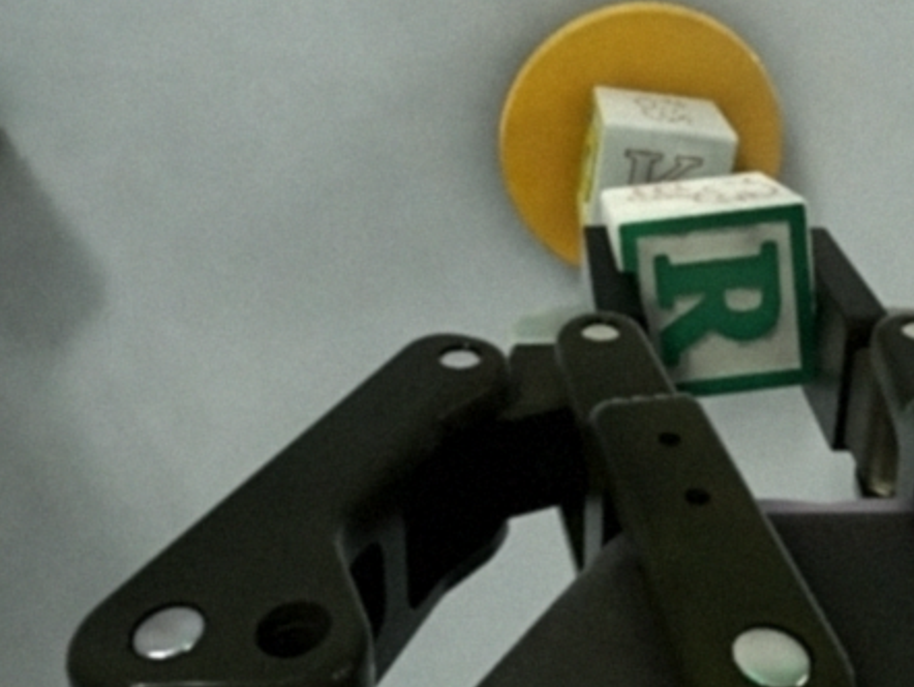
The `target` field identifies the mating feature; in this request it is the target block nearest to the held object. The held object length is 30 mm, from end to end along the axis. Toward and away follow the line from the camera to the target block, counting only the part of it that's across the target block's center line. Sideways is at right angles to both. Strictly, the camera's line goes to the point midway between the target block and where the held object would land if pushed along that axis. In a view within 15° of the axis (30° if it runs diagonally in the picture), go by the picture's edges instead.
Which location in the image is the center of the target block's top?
x=660, y=193
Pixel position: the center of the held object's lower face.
x=688, y=259
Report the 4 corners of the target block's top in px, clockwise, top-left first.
x=602, y=119, x=740, y=136, x=714, y=263, x=582, y=248
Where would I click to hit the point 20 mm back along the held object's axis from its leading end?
x=707, y=287
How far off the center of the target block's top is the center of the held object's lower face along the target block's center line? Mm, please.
35 mm
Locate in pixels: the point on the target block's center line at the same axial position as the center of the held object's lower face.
x=686, y=261
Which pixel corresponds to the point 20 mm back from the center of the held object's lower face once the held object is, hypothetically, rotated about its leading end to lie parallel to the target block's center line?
x=707, y=310
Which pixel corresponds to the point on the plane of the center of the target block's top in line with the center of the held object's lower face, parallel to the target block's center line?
x=661, y=192
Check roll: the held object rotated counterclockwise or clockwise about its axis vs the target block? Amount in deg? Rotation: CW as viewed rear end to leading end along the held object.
14° counterclockwise
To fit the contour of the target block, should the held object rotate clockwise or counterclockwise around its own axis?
clockwise
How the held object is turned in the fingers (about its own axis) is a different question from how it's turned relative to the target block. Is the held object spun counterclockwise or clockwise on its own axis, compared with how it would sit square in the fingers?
counterclockwise
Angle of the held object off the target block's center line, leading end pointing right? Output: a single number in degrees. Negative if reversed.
-4
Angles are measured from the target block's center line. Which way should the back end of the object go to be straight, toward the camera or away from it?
Away from the camera, by 11°.
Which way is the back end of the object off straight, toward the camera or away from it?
Toward the camera, by 11°.
